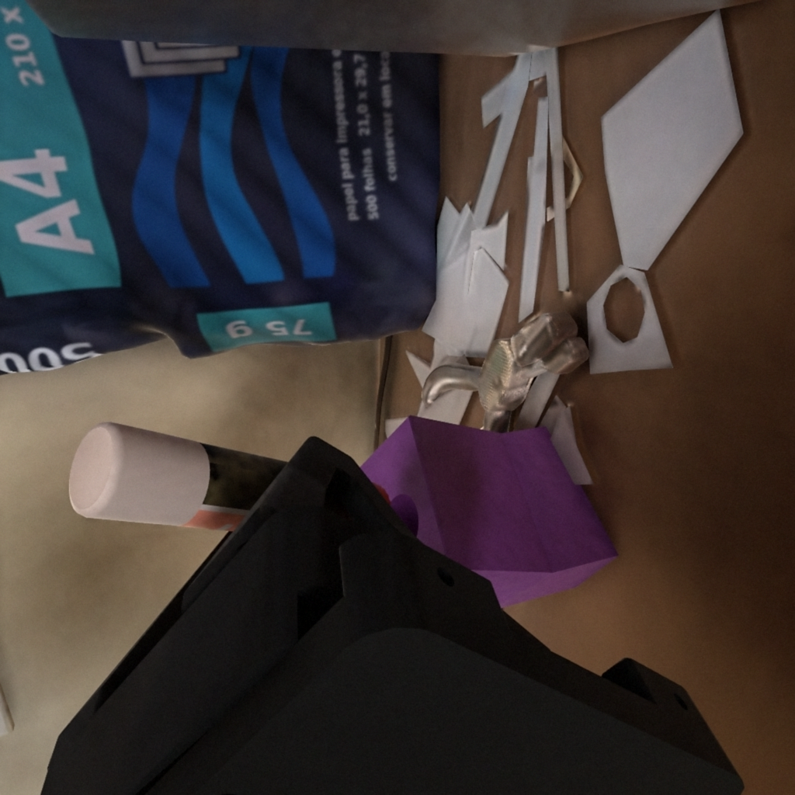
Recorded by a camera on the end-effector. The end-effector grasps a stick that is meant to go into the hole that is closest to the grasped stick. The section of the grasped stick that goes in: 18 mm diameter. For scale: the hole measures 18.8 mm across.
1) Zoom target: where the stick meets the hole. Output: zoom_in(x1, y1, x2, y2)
zoom_in(90, 300, 470, 680)
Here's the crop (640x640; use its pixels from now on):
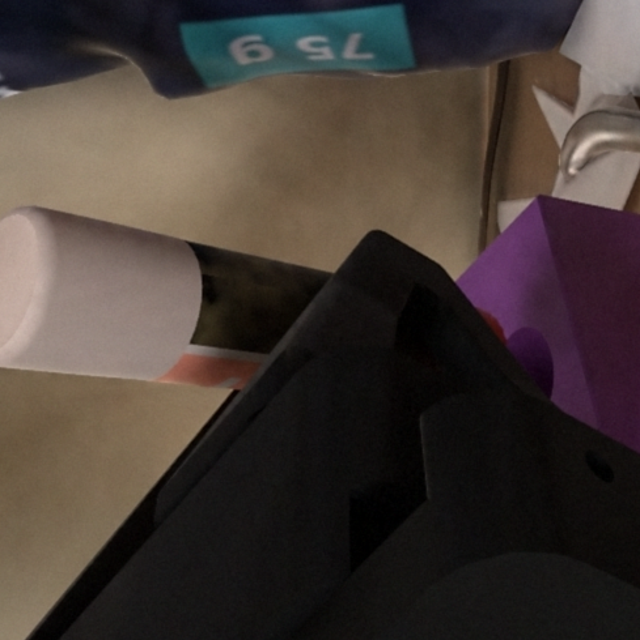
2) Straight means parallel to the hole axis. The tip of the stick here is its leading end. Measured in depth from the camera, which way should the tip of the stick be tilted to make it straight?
Toward the camera
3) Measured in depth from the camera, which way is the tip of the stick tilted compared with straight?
Away from the camera
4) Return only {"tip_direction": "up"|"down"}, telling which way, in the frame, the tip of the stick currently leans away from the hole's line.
{"tip_direction": "down"}
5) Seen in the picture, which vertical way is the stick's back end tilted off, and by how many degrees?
Up, 2°
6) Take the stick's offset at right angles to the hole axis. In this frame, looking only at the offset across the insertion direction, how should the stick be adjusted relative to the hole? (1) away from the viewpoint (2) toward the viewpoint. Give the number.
1
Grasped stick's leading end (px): [472, 356]
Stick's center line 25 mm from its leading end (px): [367, 340]
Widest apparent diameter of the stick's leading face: 100 px
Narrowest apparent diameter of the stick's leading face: 74 px
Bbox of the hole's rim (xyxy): [494, 327, 553, 431]
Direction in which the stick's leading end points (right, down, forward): [0.61, 0.24, 0.76]
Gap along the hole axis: 13.9 mm
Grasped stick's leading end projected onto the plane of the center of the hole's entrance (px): [537, 362]
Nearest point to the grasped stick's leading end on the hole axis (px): [457, 373]
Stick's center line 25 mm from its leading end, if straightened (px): [338, 344]
